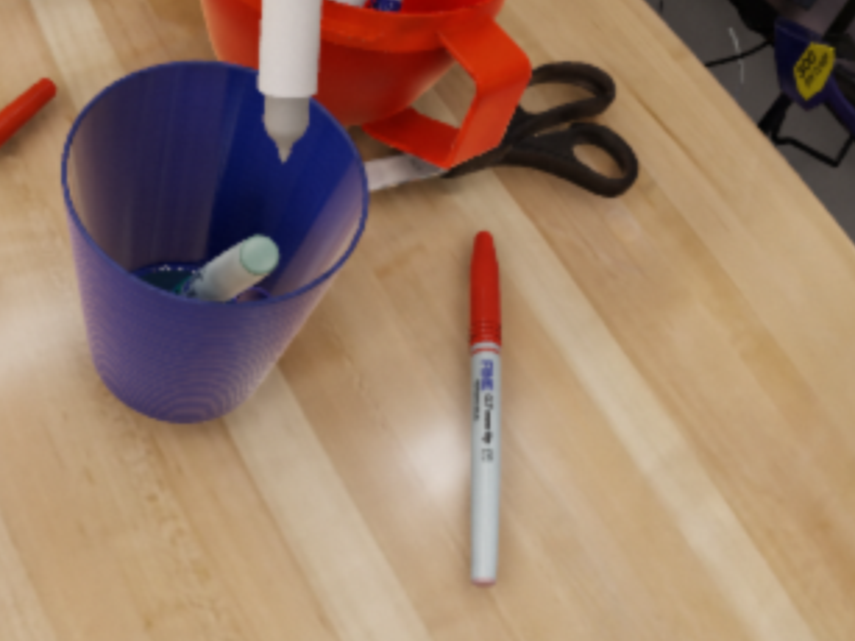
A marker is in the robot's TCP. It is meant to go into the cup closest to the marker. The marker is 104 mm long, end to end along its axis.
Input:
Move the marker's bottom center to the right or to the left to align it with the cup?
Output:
left

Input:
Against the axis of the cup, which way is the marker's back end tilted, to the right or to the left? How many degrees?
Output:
left, 13 deg

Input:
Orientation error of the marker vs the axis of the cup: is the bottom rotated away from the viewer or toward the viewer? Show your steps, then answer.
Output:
If it were straight, the marker would be seen about 41° from end-on
It's seen about 71° from end-on
Its back end leans 71 - 41 = 30° away from the viewer, so its bottom points toward the viewer
Answer: toward

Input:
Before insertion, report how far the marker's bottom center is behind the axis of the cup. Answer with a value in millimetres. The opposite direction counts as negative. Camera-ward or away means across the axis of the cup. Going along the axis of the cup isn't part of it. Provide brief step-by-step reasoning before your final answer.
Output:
Bottom at (283, 161), cup at (218, 171)
Gap along the axis ≈ 44.7 mm
Pushed straight in, it lands at (246, 278)
Its miss has a component of 96.0 px toward the viewer
Scale that way ≈ 3.21 px/mm
Offset = 96.0 / 3.21 = 29.9 mm
Answer: -29.9

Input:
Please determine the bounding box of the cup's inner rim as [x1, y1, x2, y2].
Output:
[67, 64, 363, 299]

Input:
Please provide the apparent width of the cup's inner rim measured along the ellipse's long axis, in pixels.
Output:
300 px

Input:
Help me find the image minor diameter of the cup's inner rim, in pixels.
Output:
232 px

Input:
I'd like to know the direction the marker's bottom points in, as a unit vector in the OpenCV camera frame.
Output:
[-0.05, 0.96, 0.29]

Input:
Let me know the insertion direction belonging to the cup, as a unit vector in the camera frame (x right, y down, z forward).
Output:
[-0.21, 0.66, 0.72]

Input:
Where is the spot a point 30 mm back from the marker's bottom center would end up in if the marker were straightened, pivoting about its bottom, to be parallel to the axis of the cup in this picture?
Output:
(317, 56)
